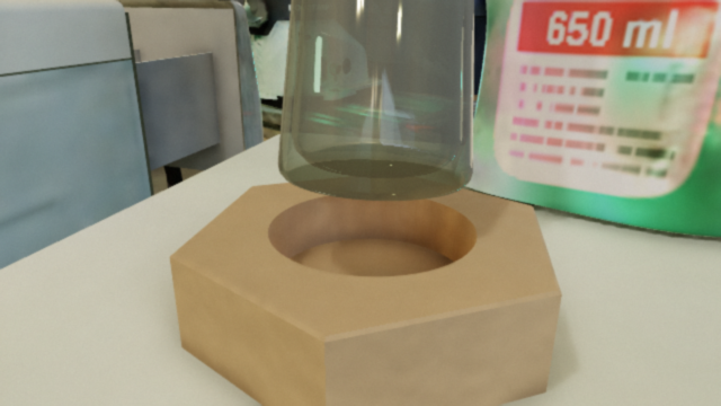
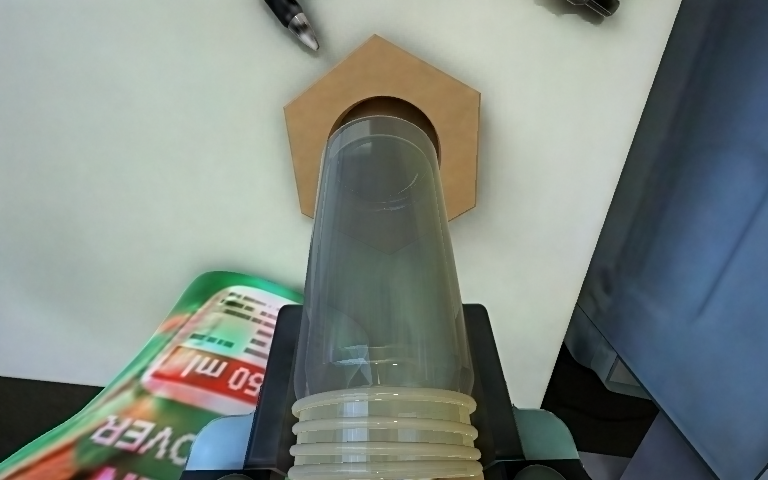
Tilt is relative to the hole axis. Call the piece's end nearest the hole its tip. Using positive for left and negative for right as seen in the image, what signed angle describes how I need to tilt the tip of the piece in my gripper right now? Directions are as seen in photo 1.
-2°
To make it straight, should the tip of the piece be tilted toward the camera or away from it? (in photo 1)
The tip should be tilted 32° away from the camera.
